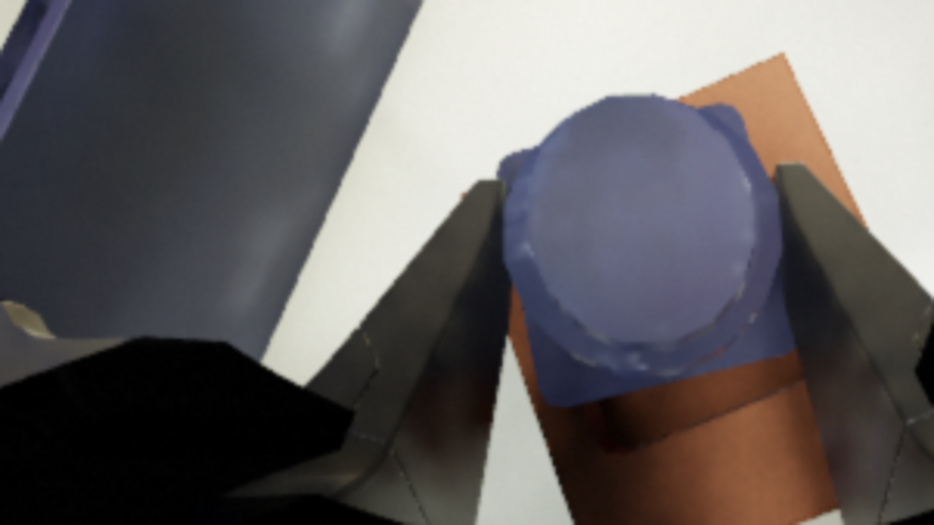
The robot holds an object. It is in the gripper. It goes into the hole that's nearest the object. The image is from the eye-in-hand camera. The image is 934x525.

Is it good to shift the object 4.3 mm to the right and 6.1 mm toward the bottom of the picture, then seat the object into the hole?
Not yet. Tilt the object's rear end 7° to the left and 3° toward the bottom of the picture, pivoting on its leading end. Turn it 8° anticlockwise, as seen from its rear end. Then make that move, and guide it straight in.

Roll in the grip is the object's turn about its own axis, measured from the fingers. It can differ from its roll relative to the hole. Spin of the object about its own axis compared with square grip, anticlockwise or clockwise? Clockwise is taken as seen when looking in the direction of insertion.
anticlockwise
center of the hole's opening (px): (675, 289)
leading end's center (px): (644, 250)
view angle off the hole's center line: 8°
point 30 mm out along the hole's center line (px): (648, 274)
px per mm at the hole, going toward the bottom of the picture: 5.9
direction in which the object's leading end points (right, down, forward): [0.06, 0.26, 0.96]

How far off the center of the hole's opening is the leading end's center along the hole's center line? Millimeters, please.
Can't tell exactly from nearly end-on: probably 0 to 14 mm. A look from the side would help.
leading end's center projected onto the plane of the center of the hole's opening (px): (649, 254)
